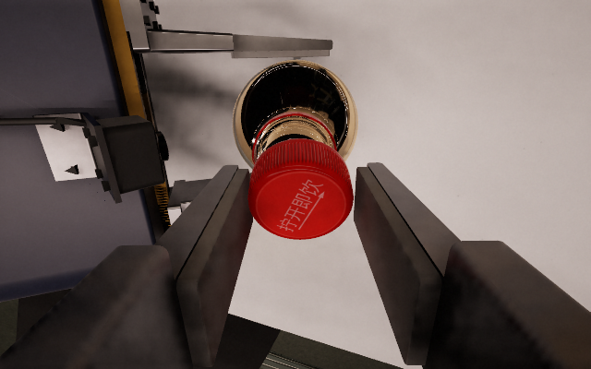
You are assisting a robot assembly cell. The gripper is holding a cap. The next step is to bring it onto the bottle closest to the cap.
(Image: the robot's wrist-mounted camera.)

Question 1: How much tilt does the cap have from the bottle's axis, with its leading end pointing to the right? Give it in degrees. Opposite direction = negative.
0
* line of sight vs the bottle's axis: 20°
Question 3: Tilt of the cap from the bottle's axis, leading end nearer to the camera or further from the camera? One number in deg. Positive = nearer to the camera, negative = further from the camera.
+16
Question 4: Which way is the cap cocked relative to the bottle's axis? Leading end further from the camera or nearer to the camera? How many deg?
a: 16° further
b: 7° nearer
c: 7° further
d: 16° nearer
d
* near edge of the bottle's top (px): (294, 128)
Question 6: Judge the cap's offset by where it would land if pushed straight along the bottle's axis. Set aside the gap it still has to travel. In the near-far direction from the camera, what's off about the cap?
It's too far from the camera.
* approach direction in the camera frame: [0.00, -0.39, 0.92]
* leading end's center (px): (300, 179)
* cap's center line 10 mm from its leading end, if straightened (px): (300, 193)
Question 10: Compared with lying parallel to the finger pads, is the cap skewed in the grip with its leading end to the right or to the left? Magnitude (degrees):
0°
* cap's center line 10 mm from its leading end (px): (300, 201)
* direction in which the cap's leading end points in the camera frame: [-0.01, -0.62, 0.78]
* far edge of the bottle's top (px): (294, 203)
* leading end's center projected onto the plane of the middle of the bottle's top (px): (299, 174)
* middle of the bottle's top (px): (294, 167)
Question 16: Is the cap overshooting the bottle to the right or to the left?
right
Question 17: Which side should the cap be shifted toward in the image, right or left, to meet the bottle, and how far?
Left, 1.7 mm
